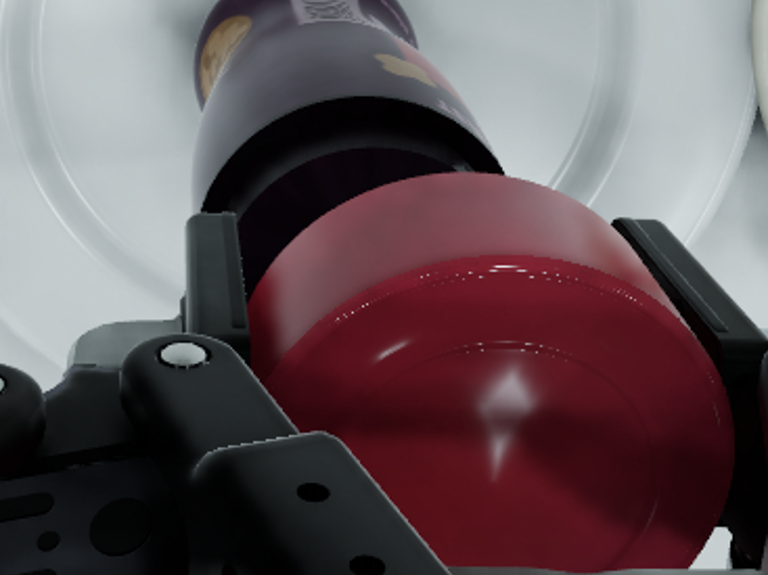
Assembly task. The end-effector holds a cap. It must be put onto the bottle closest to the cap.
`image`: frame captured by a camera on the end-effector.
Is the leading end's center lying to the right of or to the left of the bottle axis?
Right

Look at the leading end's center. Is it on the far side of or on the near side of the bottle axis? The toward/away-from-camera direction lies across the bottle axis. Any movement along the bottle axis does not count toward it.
Near side

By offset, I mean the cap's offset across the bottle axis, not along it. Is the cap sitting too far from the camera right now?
No

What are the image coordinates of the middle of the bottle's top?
[367, 285]

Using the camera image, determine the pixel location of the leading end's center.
[447, 368]

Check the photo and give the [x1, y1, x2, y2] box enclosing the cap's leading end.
[232, 170, 663, 544]

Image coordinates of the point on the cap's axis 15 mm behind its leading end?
[474, 444]

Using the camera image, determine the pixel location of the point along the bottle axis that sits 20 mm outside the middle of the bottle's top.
[388, 357]

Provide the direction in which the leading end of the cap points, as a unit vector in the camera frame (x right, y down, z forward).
[0.00, -0.36, 0.93]

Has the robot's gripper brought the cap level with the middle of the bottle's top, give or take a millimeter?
No

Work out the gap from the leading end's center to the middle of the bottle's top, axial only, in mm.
33.9

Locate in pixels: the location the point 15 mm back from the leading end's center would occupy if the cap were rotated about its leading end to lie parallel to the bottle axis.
[474, 442]
